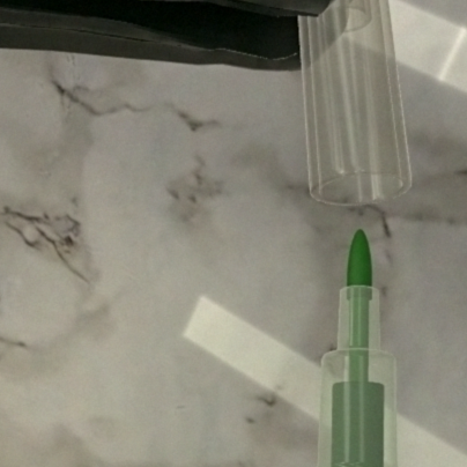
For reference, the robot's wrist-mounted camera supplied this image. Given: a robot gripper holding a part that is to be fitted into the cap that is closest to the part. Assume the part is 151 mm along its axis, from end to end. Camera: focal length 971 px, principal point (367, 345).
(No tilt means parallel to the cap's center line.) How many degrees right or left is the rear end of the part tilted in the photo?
6° left.

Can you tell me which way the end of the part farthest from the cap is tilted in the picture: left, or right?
Left

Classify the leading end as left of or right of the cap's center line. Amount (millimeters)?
Left, 0.5 mm

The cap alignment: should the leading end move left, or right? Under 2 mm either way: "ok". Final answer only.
ok

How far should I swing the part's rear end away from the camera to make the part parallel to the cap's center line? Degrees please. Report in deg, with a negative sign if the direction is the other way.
-1
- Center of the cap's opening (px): (361, 189)
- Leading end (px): (360, 228)
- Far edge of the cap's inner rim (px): (362, 202)
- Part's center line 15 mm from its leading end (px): (358, 374)
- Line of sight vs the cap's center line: 72°

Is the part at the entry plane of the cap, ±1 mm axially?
No
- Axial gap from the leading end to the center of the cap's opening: 4.2 mm
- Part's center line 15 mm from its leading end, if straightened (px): (374, 373)
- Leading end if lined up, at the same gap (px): (365, 228)
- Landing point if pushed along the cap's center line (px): (356, 189)
